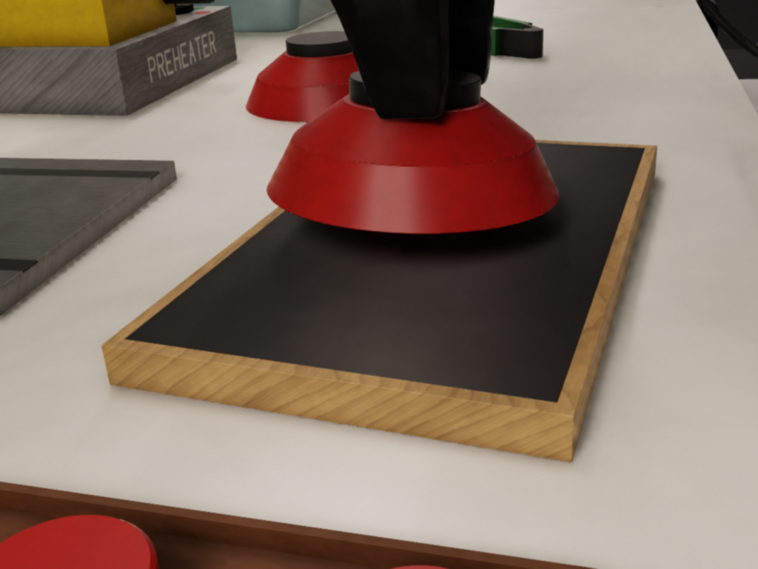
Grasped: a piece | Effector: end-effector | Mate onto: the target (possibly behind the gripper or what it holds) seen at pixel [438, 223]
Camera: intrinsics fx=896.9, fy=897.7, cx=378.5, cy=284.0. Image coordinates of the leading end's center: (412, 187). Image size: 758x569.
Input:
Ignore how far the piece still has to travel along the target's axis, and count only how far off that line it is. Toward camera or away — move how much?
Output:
6.2 mm away from the camera.

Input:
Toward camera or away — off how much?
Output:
6.2 mm toward the camera.

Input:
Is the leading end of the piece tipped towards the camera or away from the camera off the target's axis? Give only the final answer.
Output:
towards

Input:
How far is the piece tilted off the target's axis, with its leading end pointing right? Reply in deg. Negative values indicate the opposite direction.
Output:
-3.7

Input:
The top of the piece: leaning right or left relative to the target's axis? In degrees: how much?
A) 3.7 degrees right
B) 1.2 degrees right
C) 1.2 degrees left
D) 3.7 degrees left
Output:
A

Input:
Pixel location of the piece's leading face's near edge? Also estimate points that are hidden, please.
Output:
(412, 234)

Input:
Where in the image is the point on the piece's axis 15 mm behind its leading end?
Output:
(413, 146)

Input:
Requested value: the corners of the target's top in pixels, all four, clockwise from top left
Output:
(98, 345), (373, 131), (658, 145), (575, 417)

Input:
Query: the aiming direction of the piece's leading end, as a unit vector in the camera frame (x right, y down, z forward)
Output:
[-0.01, 0.93, 0.37]

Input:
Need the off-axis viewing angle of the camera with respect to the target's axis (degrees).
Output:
68.4

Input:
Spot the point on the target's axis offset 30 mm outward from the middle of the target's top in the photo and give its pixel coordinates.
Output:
(436, 147)

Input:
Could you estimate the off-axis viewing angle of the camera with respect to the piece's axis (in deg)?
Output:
74.2

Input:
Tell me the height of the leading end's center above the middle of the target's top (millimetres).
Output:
17.2

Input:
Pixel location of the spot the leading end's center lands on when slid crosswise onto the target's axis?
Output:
(437, 180)

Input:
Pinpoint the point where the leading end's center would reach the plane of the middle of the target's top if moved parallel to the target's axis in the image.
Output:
(414, 231)
